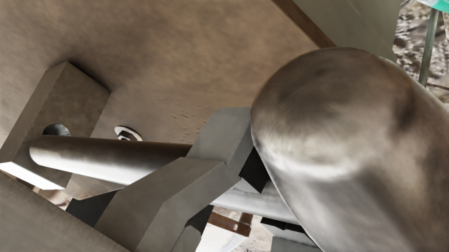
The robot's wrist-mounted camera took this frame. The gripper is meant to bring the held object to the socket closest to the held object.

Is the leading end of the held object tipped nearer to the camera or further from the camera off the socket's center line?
Further
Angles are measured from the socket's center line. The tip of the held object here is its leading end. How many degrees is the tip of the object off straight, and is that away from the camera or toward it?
7°, away from the camera
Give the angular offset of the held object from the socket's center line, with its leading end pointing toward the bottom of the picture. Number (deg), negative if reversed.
-6
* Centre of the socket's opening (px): (56, 138)
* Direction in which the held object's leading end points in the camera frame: [-0.65, -0.01, 0.76]
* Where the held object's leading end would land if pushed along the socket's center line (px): (34, 152)
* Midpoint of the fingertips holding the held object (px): (286, 155)
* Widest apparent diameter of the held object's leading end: 32 px
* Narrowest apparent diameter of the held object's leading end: 31 px
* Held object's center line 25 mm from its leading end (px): (59, 152)
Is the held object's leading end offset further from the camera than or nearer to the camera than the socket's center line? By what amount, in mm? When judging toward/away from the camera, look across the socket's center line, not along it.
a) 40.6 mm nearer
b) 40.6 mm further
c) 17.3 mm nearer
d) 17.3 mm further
c
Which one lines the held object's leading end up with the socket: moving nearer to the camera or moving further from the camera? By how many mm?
17.3 mm further
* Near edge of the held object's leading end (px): (29, 153)
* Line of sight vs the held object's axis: 18°
